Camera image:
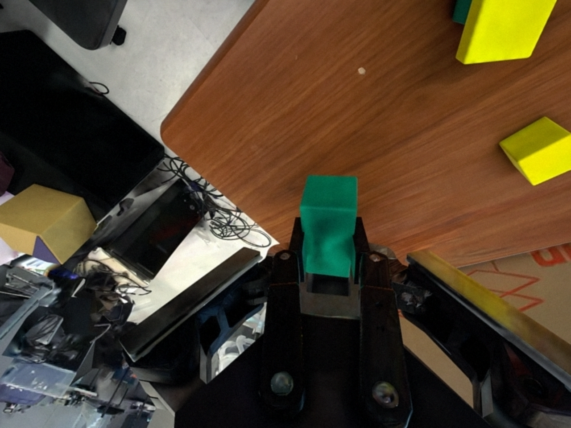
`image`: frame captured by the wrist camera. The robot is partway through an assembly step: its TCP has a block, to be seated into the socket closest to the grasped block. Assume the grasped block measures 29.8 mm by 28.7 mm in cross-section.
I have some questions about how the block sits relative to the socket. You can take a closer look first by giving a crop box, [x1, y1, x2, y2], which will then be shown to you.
[240, 170, 410, 340]
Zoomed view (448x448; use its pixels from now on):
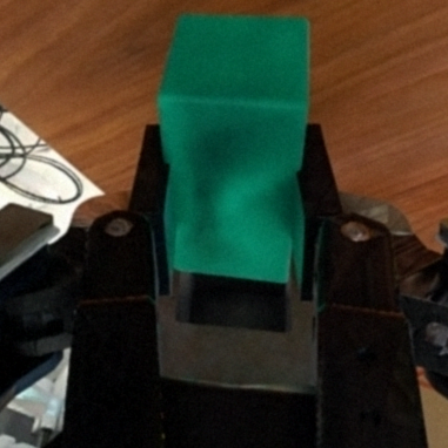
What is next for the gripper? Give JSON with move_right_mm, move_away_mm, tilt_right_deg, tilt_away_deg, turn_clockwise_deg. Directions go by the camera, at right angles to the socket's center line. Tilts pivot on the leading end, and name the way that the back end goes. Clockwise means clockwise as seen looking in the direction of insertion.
{"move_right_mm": -0.1, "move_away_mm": 0.2, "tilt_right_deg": -1, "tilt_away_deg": 0, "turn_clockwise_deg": -2}
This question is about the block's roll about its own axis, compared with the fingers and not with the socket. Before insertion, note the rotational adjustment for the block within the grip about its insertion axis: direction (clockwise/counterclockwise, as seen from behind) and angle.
Counterclockwise, 5.7°
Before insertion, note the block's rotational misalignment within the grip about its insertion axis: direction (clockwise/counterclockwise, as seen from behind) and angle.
Clockwise, 5.7°
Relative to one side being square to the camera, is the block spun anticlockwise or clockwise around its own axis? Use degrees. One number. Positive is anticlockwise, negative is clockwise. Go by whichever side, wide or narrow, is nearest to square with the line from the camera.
-4.2
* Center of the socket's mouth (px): [234, 275]
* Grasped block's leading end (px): [234, 231]
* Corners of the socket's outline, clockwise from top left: [186, 227], [289, 233], [292, 333], [174, 322]
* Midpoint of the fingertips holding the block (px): [230, 157]
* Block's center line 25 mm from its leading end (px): [235, 168]
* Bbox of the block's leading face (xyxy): [173, 185, 290, 285]
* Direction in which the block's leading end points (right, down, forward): [0.11, 0.73, 0.67]
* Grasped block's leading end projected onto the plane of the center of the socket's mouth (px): [235, 276]
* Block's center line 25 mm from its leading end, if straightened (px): [233, 169]
